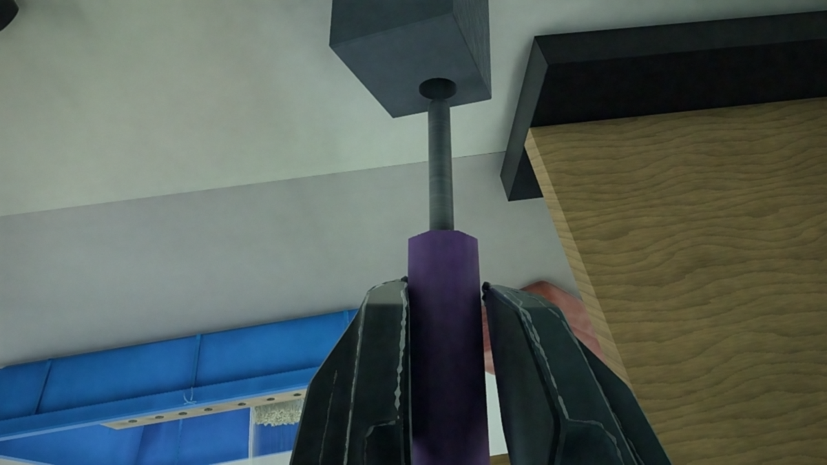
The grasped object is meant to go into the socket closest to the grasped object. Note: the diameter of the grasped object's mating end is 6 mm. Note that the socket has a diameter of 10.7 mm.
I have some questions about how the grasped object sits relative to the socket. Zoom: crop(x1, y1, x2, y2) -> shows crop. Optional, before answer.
crop(350, 60, 520, 230)
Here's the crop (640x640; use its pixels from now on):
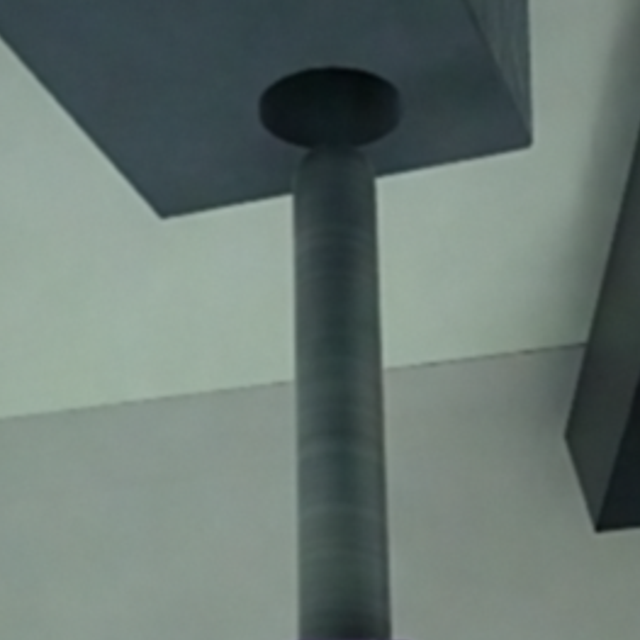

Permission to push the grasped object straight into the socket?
Not yet. Swing the grasped object's back end 7.9° further from the camera, pivoting on its leading end. Then slide it straight in.
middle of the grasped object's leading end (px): (333, 151)
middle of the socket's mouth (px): (331, 110)
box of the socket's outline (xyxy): [257, 66, 404, 149]
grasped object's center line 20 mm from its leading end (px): (338, 389)
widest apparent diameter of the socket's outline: 147 px
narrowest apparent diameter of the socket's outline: 82 px
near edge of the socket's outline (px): (331, 66)
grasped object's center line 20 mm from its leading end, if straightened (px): (332, 408)
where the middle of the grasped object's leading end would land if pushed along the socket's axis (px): (333, 112)
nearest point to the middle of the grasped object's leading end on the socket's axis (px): (331, 149)
